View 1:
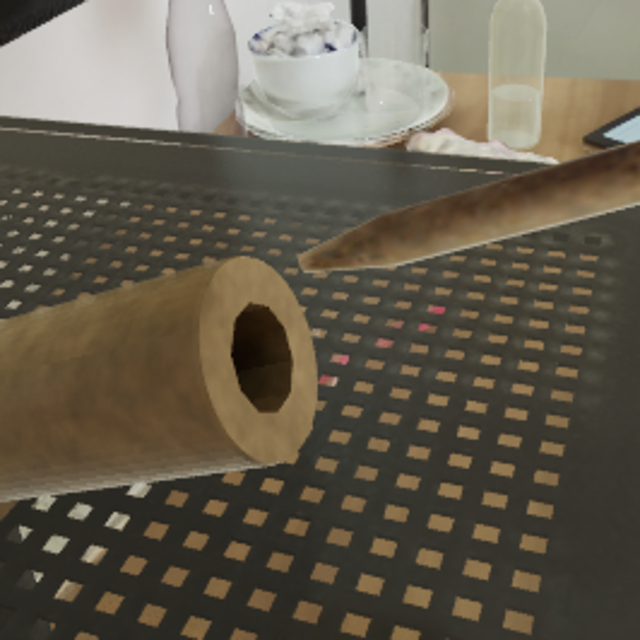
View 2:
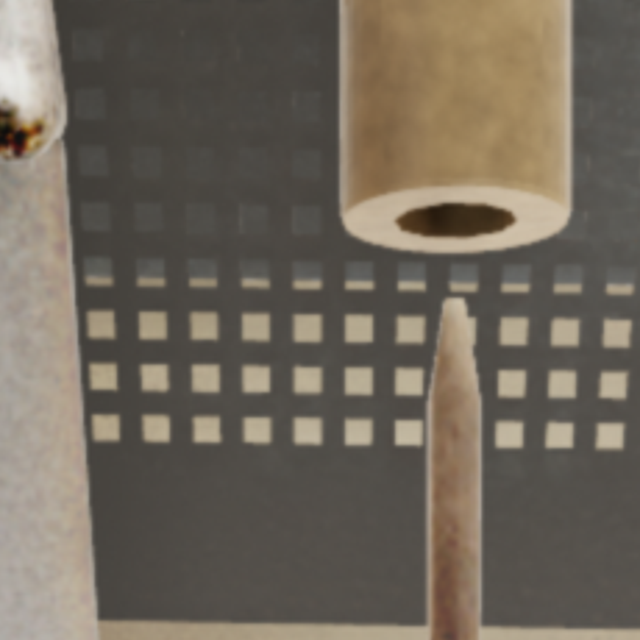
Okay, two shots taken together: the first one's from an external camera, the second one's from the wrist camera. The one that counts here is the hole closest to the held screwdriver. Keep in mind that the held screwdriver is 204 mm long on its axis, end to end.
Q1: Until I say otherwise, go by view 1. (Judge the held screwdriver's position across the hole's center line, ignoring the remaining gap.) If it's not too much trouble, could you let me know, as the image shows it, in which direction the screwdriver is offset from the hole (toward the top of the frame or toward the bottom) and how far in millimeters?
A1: Toward the top of the frame, 7.1 mm

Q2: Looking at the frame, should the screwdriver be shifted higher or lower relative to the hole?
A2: Lower

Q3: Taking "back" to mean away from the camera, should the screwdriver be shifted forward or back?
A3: back

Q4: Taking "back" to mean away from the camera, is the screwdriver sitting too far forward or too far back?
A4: too far forward
